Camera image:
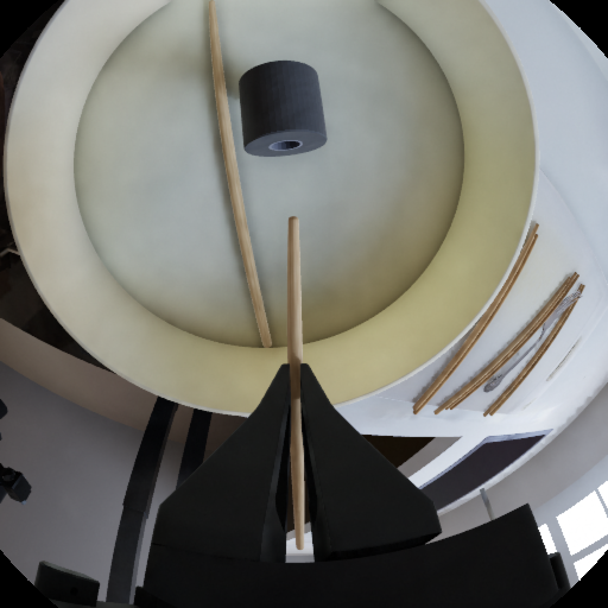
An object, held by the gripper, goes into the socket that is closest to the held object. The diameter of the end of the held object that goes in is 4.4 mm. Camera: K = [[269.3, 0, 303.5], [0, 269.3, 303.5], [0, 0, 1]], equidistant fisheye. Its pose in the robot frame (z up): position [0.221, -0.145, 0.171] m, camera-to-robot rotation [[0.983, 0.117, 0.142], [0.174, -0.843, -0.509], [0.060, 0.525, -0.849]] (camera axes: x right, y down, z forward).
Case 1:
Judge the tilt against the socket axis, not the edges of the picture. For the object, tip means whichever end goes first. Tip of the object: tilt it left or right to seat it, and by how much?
Left by 6°
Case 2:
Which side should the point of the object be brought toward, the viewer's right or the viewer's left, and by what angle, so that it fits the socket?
The viewer's left, 6°
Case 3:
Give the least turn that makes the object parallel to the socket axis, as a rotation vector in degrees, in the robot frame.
[-1, 2, 6]
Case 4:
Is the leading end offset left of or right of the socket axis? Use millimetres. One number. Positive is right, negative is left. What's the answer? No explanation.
0
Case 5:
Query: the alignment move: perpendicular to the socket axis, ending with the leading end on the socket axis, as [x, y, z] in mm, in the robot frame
[0.3, -0.5, -1.9]
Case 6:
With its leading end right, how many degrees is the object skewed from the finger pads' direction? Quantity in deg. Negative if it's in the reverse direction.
0
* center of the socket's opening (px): [285, 145]
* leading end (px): [293, 216]
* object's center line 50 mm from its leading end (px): [294, 349]
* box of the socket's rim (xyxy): [271, 140, 300, 149]
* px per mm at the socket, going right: 2.8
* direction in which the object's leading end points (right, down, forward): [0.00, -0.96, -0.28]
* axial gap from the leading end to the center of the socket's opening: 27 mm
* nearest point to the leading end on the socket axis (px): [293, 216]
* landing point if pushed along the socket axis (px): [285, 143]
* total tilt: 6°
